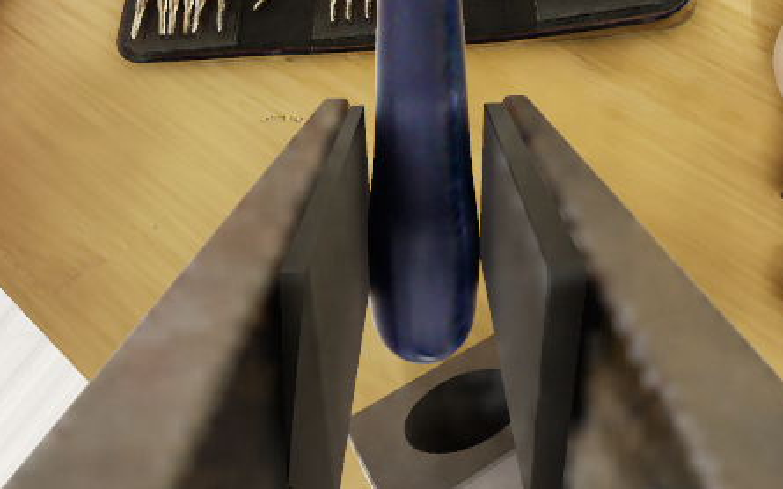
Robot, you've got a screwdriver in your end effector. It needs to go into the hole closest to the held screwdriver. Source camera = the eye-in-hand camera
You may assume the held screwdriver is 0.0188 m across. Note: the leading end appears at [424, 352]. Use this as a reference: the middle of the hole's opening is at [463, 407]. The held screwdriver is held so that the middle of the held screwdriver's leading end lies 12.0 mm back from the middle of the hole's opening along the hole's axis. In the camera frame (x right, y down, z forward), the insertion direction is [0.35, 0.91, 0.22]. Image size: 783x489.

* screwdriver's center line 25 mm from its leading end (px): [420, 213]
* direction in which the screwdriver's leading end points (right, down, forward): [0.02, 0.96, 0.27]
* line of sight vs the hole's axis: 59°
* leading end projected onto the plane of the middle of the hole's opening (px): [448, 409]
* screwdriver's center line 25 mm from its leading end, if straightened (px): [370, 221]

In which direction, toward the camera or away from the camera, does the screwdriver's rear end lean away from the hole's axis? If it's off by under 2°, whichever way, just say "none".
toward

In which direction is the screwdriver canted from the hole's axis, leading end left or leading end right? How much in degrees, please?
18° left

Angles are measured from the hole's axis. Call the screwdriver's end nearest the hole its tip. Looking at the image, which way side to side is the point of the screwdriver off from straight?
Left

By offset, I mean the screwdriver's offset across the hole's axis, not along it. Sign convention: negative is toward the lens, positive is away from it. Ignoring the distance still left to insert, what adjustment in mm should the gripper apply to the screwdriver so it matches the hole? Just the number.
-1.5

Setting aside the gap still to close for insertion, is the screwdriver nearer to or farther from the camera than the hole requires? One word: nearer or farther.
farther
